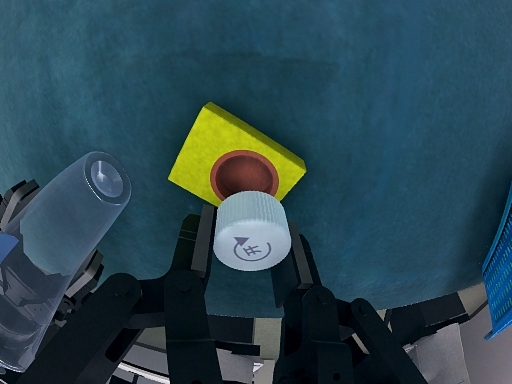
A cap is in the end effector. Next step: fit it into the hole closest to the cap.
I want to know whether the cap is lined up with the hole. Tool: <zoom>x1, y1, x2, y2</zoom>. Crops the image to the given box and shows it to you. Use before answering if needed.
<zoom>180, 130, 340, 290</zoom>
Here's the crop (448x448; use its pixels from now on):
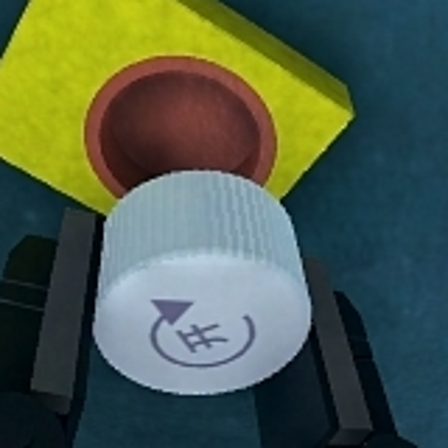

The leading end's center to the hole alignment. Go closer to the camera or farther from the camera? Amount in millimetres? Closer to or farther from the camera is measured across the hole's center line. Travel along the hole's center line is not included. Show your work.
Leading end at [197, 249], hole at [179, 145]
Gap along the axis ≈ 29.3 mm
Pushed straight in, it lands at [210, 154]
Its miss has a component of 2.8 px farther from the camera
Scale that way ≈ 4.24 px/mm
Offset = 2.8 / 4.24 = 0.7 mm
So: 0.7 mm closer

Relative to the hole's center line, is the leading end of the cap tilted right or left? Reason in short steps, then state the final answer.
Leading end at [197, 249]
10 mm back along its center line: [200, 293]
If it were straight, that would be at [191, 292]
The difference has a component of 8.8 px right
At about 6.66 px/mm, that's 8.8 / 6.66 = 1.3 mm
Its tail end leans asin(1.3 / 10) = 7° that way, so its leading end points left
So: left

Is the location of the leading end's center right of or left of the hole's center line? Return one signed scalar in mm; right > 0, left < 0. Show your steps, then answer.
Leading end at [197, 249], hole at [179, 145]
Gap along the axis ≈ 29.3 mm
Pushed straight in, it lands at [210, 154]
Its miss has a component of 32.0 px right
Scale that way ≈ 4.99 px/mm
Offset = 32.0 / 4.99 = 6.4 mm
So: 6.4
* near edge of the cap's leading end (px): [213, 168]
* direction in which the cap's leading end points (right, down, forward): [-0.06, -0.57, 0.82]
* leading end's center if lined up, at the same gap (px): [158, 239]
